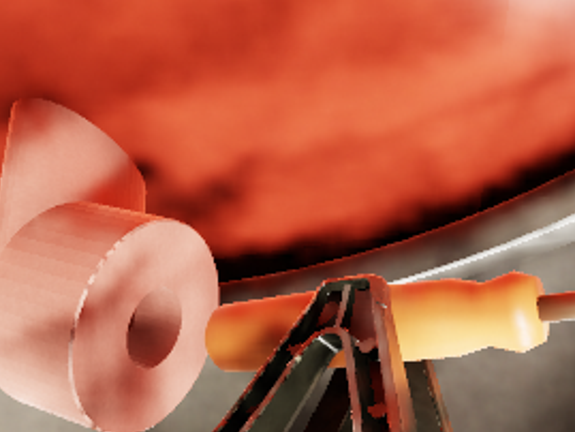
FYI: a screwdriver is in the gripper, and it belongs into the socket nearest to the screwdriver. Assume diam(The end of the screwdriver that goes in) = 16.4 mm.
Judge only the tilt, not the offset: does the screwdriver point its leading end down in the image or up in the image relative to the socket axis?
Down
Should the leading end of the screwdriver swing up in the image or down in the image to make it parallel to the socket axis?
Up
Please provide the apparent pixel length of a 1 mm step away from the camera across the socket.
2.4
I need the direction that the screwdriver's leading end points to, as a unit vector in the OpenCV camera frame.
[-0.86, 0.13, 0.49]
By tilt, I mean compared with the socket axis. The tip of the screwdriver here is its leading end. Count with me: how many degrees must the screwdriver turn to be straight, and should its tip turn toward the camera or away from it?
11 degrees, toward the camera.
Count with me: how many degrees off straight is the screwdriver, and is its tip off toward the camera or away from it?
11 degrees, away from the camera.
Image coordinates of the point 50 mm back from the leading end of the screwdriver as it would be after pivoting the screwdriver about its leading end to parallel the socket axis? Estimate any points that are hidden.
[412, 395]
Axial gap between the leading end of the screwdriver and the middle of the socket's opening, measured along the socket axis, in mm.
18.6 mm
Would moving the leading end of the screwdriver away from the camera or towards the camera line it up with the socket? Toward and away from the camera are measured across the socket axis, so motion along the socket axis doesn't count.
Away
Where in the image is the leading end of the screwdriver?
[215, 339]
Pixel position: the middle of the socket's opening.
[155, 328]
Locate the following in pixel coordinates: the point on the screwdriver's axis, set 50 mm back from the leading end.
[406, 320]
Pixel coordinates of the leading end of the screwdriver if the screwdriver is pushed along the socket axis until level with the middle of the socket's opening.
[154, 322]
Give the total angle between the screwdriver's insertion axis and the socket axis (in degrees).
20 deg
